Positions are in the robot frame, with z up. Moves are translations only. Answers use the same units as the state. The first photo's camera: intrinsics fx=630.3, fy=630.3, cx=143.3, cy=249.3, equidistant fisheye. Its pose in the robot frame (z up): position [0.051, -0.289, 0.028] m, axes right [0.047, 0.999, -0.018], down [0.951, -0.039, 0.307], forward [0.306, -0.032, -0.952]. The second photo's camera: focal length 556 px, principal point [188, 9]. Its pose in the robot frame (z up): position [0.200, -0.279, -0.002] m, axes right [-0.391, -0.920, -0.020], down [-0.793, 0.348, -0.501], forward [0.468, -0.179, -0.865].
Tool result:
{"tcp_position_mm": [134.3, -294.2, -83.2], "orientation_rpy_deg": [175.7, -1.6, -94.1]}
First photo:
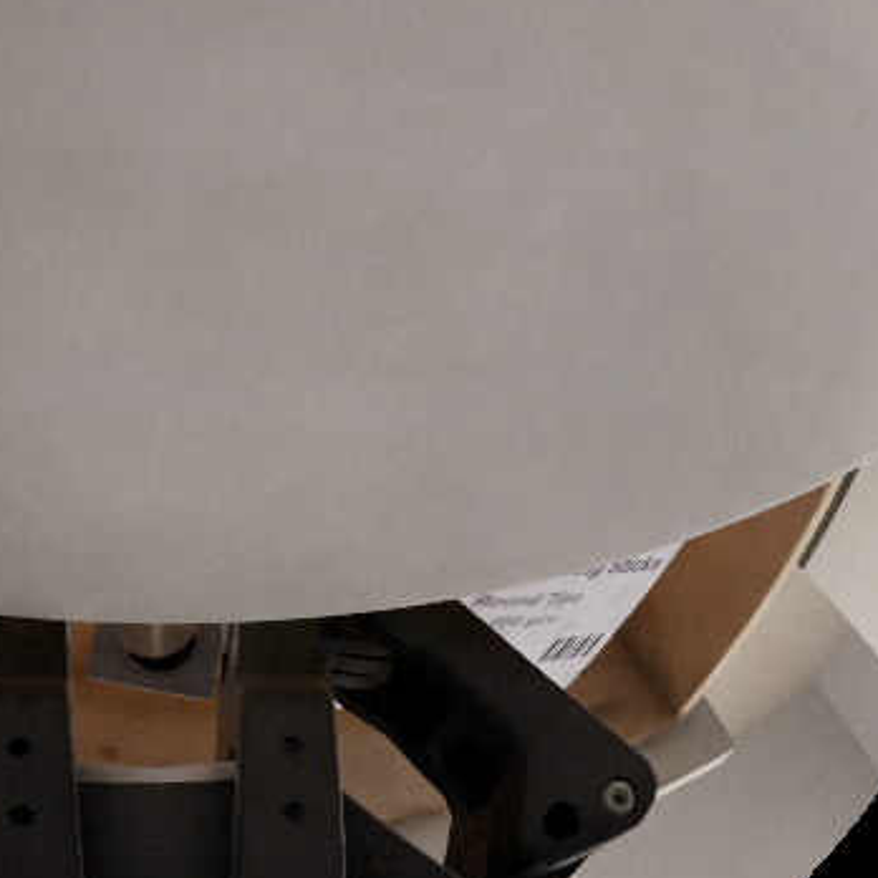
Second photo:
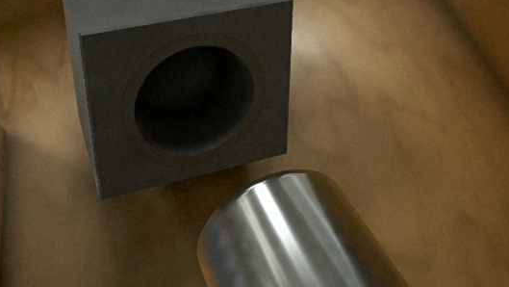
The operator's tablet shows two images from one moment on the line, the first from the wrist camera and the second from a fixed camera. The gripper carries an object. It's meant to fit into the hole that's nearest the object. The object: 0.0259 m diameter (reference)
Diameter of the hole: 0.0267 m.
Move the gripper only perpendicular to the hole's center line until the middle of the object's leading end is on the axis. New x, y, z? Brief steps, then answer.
Now at [134.3, -294.2, -83.2]
Move by [2.3, 0.7, 3.4]
x: 134.3 + 2.3 = 136.6
y: -294.2 + 0.7 = -293.5
z: -83.2 + 3.4 = -79.8
=> [136.6, -293.5, -79.8]
